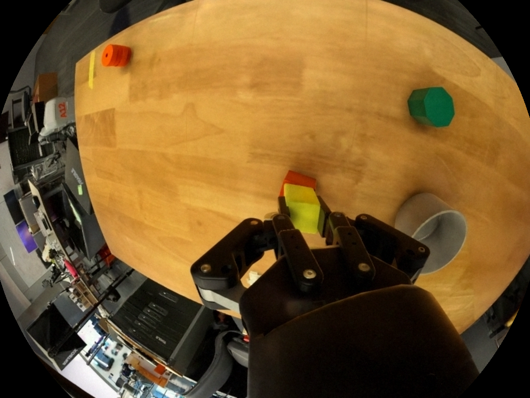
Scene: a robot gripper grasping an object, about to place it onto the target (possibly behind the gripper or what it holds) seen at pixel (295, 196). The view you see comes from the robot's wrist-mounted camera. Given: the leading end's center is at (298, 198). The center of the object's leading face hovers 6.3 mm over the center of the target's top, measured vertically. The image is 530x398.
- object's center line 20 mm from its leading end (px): (301, 209)
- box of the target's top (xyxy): [276, 178, 316, 213]
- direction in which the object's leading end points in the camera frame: [0.02, -0.47, 0.88]
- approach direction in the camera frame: [0.26, -0.42, 0.87]
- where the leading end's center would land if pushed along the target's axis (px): (298, 196)

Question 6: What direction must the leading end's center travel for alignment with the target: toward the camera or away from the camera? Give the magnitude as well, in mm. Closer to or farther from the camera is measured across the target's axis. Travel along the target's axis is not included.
away, 2 mm

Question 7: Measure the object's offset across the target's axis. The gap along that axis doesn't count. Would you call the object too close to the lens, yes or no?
Yes

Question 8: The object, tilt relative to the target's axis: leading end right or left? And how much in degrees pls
left, 14°

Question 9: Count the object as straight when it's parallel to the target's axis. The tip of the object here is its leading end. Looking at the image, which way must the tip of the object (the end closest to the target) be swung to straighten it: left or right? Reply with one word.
right
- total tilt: 14°
